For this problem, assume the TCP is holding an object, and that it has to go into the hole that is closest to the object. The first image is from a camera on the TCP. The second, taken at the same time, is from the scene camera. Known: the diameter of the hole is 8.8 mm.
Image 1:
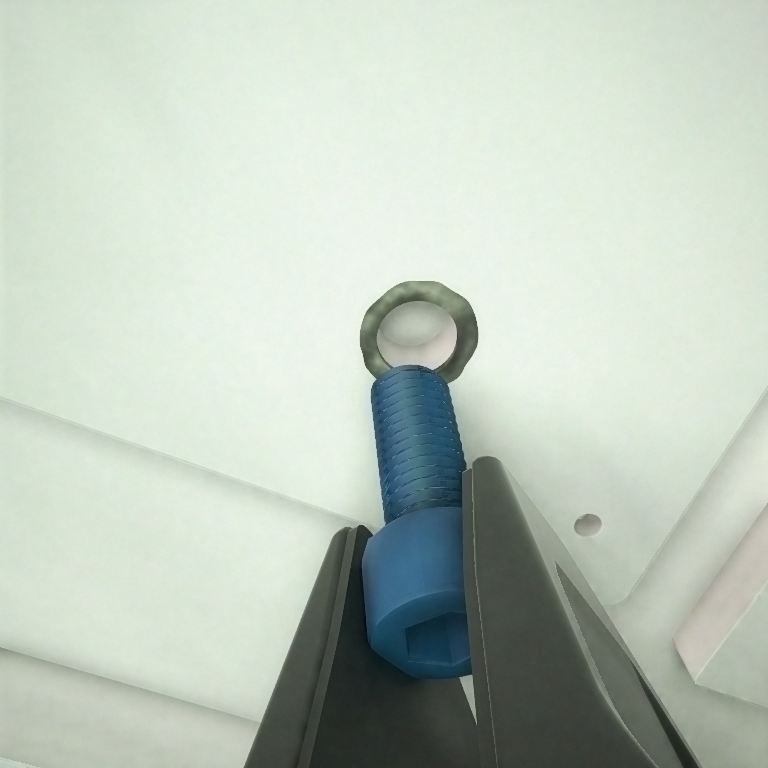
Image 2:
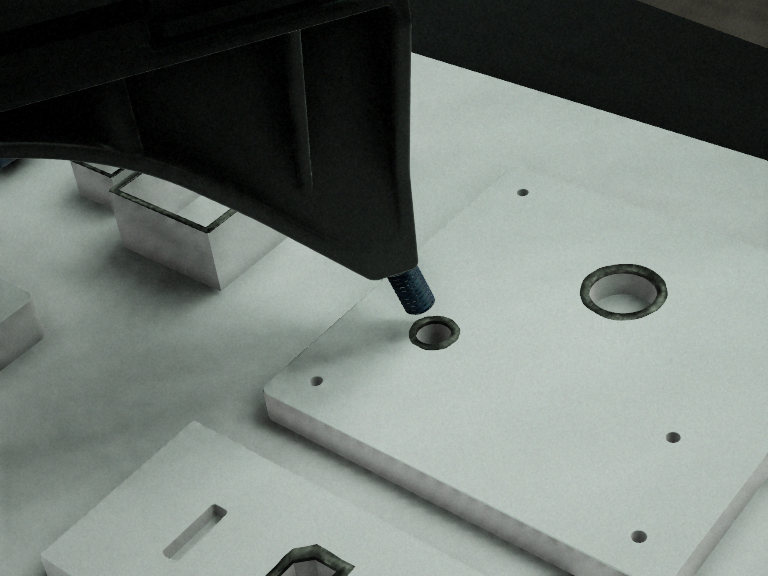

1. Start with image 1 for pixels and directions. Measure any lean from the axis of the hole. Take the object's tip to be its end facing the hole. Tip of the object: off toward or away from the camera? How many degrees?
Toward, 18°
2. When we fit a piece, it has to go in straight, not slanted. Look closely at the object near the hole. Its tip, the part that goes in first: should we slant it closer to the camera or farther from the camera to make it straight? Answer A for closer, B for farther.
B
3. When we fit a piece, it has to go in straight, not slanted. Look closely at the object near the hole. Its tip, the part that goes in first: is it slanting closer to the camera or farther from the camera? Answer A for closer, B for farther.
A
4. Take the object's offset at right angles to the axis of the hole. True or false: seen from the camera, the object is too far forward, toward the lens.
False
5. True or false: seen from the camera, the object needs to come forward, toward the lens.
True
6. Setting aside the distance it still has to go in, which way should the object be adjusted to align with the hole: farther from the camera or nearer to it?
Nearer
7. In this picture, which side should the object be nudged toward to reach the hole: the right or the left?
It should be nudged toward the right.
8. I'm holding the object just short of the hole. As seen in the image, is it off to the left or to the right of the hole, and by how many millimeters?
To the left, 1.8 mm
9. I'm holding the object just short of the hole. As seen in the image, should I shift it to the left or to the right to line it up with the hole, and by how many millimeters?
To the right, 1.8 mm
